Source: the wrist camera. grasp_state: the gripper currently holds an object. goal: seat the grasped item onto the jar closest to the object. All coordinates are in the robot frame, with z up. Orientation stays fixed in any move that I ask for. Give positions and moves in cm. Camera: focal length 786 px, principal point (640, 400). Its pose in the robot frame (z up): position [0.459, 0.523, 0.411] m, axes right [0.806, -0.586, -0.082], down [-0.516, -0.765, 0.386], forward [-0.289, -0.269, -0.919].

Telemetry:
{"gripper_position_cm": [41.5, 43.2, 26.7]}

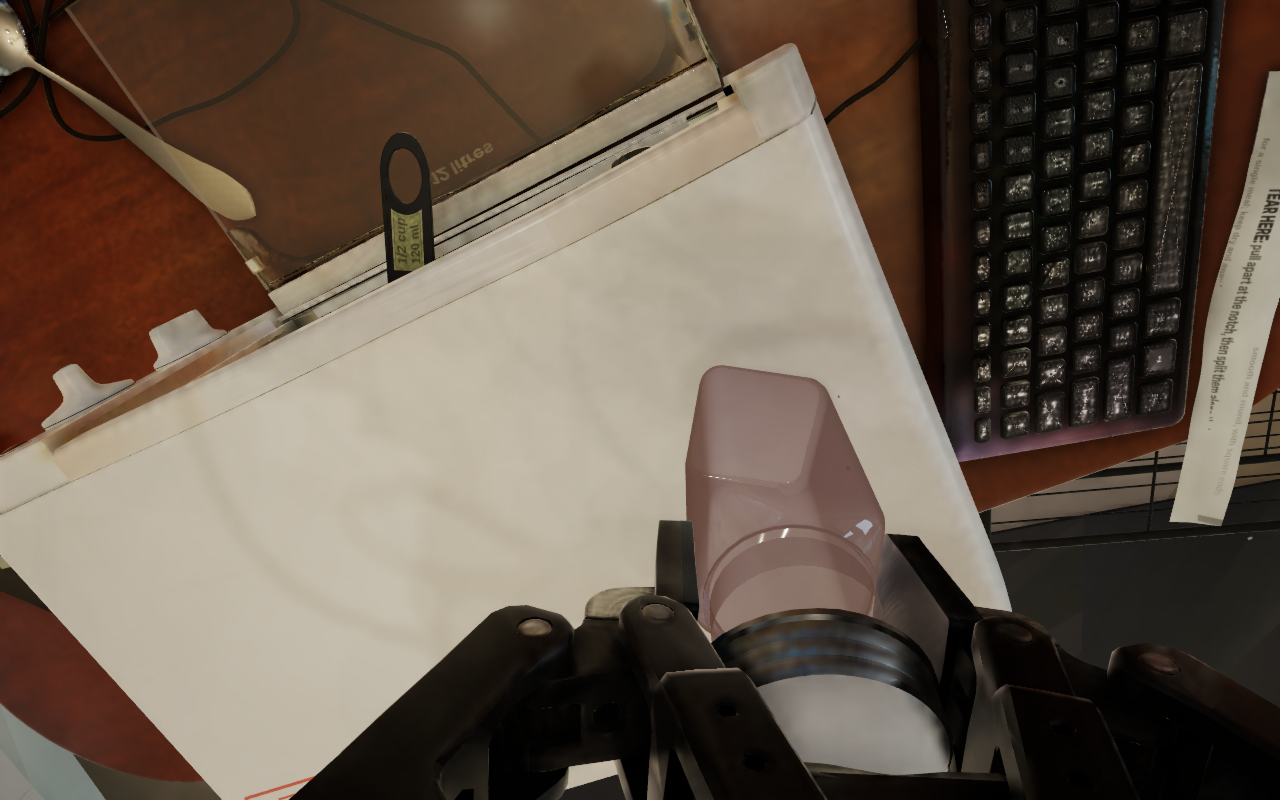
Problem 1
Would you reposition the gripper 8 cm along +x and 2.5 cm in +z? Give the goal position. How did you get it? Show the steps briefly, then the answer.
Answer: Now at [41.5, 43.2, 26.7]
Move by [8.0, 0.0, 2.5]
x: 41.5 + 8.0 = 49.5
y: 43.2 + 0.0 = 43.2
z: 26.7 + 2.5 = 29.2
Answer: [49.5, 43.2, 29.2]

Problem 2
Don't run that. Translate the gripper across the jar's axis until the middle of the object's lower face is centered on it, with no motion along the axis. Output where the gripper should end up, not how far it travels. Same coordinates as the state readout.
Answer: [41.1, 42.3, 26.7]
